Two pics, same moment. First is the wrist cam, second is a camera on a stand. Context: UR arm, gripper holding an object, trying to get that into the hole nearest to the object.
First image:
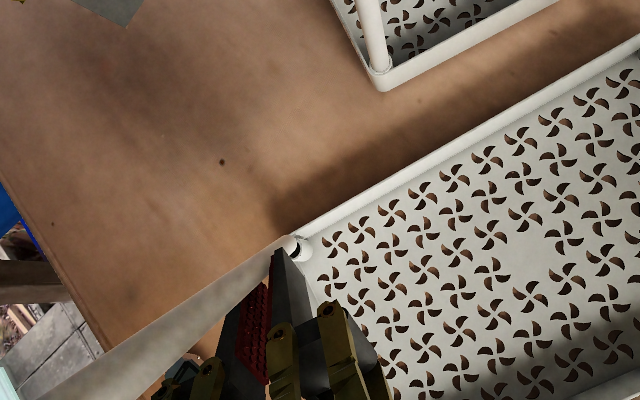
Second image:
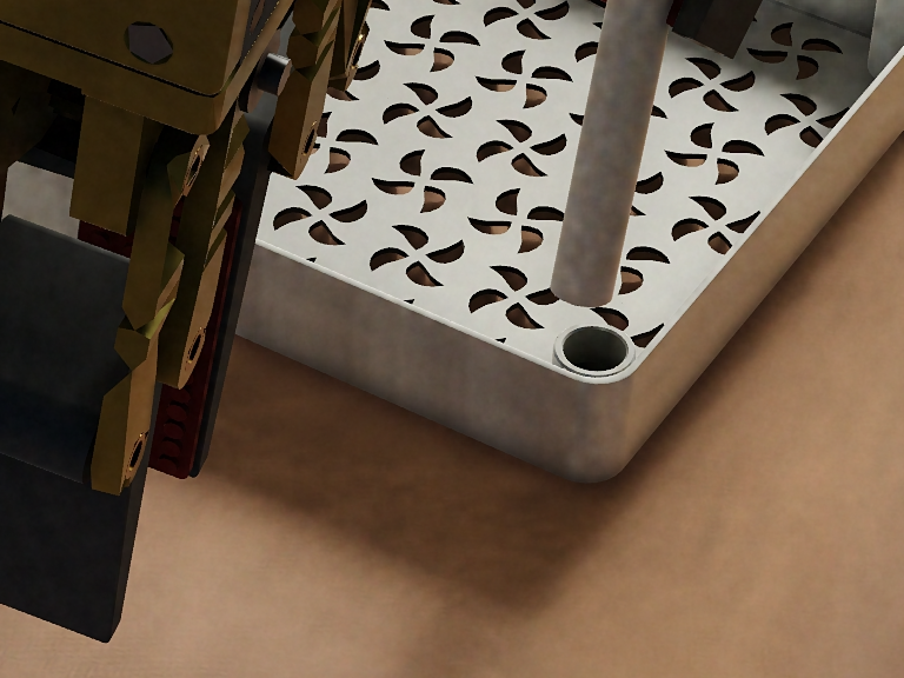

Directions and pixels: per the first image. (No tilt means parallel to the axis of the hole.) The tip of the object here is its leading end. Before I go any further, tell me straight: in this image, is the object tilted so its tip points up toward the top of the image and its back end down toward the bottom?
Yes
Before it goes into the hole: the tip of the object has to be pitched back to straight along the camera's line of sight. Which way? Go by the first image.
Toward the lens
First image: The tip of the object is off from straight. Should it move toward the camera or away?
toward
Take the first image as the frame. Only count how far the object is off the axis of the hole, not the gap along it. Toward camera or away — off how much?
2.0 mm toward the camera.
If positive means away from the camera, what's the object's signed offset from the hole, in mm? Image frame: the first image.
-2.0 mm
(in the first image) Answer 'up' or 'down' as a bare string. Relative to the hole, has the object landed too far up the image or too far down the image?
up
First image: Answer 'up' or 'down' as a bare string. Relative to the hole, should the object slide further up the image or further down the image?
down
